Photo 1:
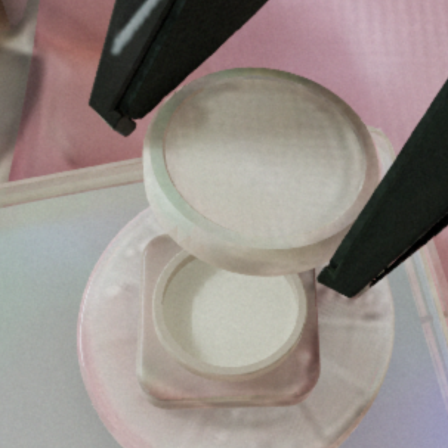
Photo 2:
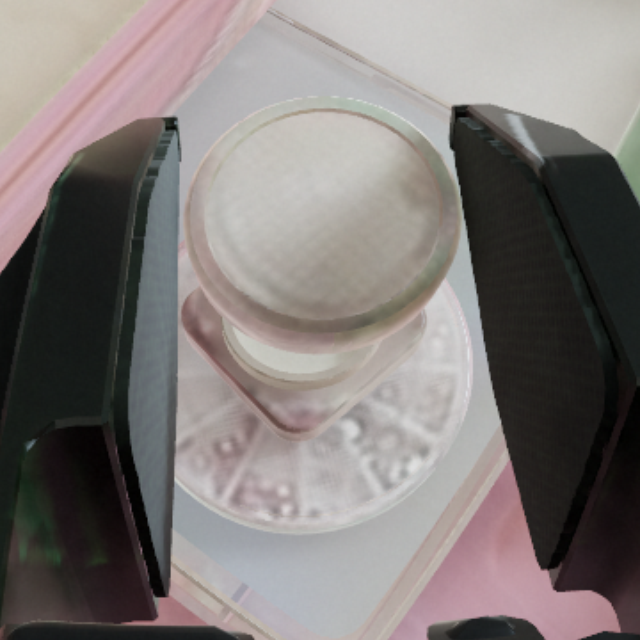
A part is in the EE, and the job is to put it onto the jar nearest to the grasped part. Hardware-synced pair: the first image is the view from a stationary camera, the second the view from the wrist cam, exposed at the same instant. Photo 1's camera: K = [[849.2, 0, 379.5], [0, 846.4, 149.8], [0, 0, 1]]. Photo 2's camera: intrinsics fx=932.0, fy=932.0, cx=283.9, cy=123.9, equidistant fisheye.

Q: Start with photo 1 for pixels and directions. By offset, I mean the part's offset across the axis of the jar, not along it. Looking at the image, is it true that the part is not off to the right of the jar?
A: No
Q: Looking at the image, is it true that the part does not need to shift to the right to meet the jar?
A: Yes
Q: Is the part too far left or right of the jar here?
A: right
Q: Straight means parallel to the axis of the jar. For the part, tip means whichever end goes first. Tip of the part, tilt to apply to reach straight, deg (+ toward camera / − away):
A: -4°
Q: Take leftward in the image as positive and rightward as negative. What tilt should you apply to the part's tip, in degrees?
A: -3°
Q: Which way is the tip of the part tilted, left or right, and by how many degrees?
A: Left, 3 degrees
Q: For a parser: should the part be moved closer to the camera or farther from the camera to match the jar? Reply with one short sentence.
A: It should be moved closer to the camera.
